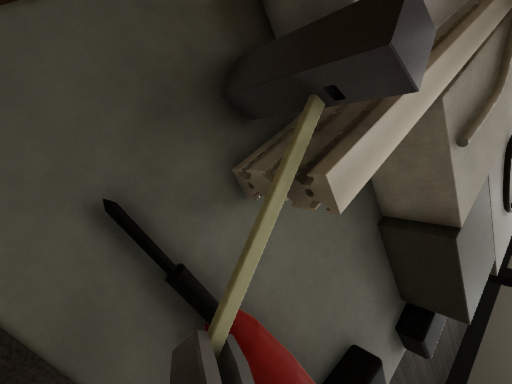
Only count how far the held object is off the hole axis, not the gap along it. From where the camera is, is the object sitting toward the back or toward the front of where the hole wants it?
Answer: back
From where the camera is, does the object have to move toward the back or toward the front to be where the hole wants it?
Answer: front
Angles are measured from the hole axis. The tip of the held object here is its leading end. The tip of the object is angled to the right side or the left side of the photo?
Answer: It is angled to the right side.
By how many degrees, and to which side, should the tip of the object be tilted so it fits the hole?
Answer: 3° to the left
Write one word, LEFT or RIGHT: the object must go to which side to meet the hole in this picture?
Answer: RIGHT
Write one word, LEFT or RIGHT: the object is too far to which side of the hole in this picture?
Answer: LEFT
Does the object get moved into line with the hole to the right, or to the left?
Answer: right
